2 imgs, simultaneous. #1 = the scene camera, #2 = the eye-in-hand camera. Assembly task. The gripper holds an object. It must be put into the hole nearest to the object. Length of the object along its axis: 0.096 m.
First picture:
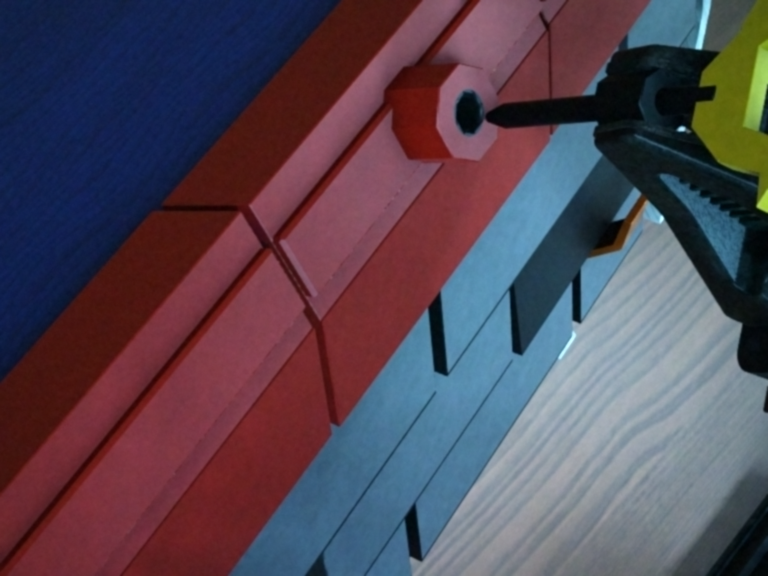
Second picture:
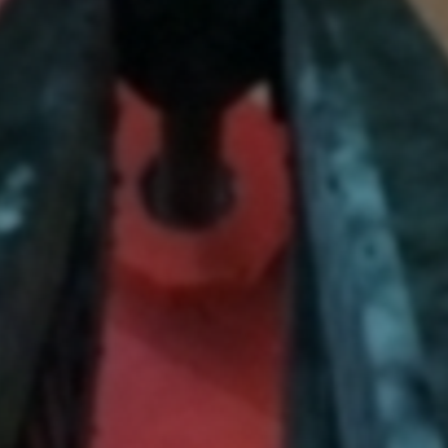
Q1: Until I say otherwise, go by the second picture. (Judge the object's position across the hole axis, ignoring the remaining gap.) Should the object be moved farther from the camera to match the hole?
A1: Yes
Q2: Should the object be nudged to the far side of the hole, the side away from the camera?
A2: Yes
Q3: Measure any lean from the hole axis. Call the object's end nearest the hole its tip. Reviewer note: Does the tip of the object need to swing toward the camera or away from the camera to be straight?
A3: The tip needs to swing 7.9° away from the camera.
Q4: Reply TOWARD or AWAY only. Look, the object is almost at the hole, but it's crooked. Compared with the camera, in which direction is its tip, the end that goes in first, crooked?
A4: TOWARD
